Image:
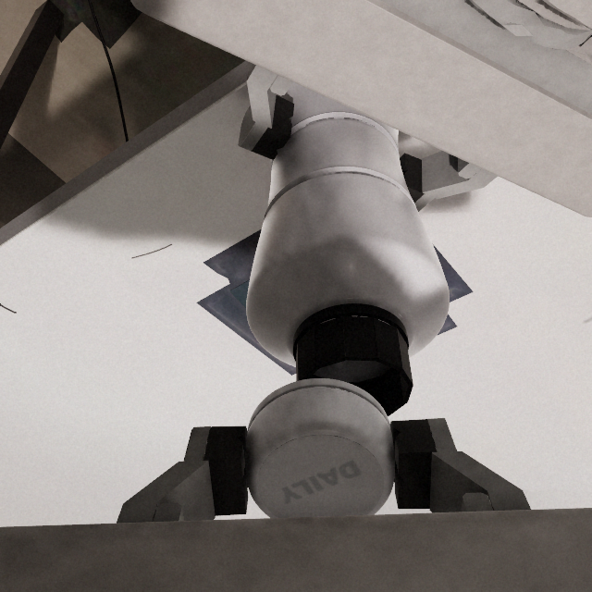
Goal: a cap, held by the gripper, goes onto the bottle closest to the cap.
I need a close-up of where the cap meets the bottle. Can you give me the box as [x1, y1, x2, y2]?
[130, 220, 490, 580]
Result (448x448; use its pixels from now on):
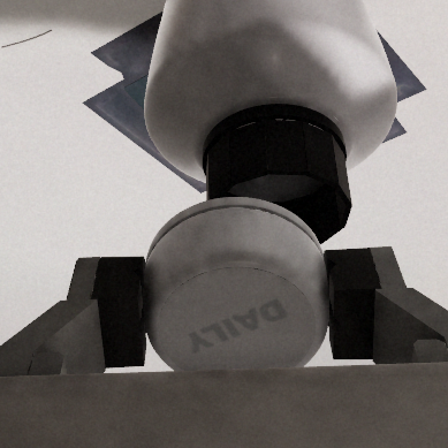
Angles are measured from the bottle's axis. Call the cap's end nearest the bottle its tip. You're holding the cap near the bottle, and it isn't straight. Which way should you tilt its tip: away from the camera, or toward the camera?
toward
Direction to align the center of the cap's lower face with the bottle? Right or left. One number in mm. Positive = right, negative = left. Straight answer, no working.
10.8
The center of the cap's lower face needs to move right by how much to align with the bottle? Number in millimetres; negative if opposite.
10.8
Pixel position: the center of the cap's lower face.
(234, 269)
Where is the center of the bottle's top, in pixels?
(278, 214)
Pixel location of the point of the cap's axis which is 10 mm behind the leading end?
(235, 299)
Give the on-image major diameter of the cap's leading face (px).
179
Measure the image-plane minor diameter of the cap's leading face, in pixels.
140
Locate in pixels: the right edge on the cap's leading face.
(324, 264)
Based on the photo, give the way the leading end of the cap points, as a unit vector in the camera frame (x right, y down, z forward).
[0.01, -0.47, 0.88]
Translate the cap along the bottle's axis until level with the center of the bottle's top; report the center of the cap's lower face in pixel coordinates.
(232, 215)
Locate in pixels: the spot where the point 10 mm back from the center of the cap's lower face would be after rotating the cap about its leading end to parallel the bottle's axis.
(236, 309)
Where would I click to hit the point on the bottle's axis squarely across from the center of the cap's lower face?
(283, 268)
